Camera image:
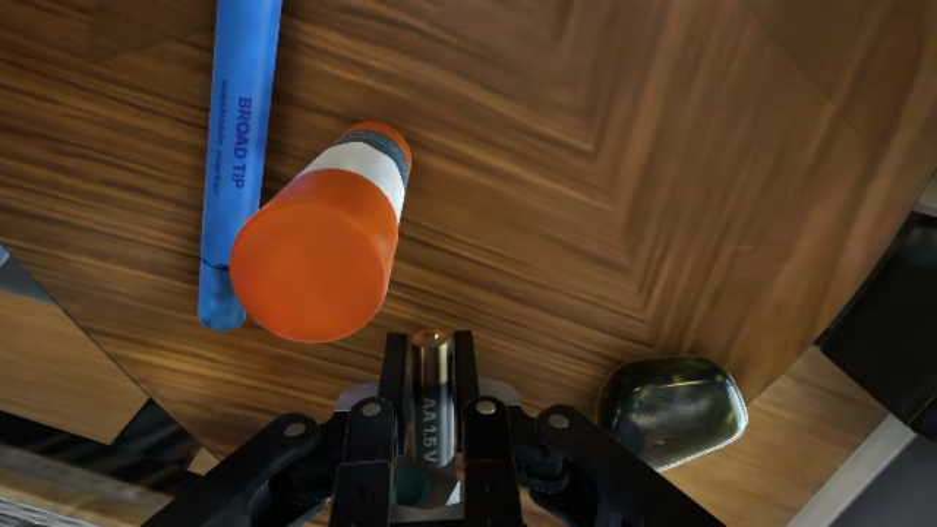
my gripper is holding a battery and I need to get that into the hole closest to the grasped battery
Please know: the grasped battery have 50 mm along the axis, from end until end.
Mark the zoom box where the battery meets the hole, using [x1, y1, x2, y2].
[270, 257, 540, 527]
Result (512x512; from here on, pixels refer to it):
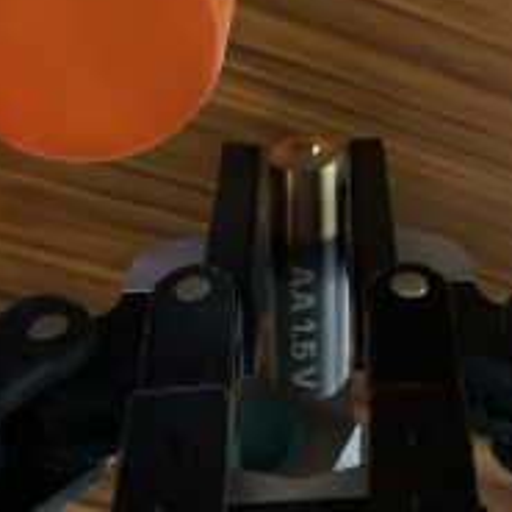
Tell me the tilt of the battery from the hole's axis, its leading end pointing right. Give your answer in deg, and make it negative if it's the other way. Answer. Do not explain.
-3
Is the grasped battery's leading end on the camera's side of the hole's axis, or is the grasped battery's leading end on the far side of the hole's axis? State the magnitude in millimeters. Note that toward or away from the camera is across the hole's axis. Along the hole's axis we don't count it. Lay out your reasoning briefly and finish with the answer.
Leading end at (310, 383), hole at (253, 445)
Gap along the axis ≈ 5.2 mm
Pushed straight in, it lands at (310, 397)
Its miss has a component of 39.5 px away from the camera
Scale that way ≈ 4.96 px/mm
Offset = 39.5 / 4.96 = 8.0 mm
Answer: Far side, 8.0 mm
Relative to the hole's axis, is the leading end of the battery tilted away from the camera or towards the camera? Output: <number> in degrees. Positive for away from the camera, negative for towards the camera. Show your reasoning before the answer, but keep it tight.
If it were straight, the battery would be seen about 31° from end-on
It's seen about 55° from end-on
Its tail end leans 55 - 31 = 24° away from the camera, so its leading end points towards the camera
Answer: -24
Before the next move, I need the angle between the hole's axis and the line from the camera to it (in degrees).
28°
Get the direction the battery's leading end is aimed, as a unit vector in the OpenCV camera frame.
[-0.01, 0.97, 0.25]
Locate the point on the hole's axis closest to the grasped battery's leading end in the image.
(251, 430)
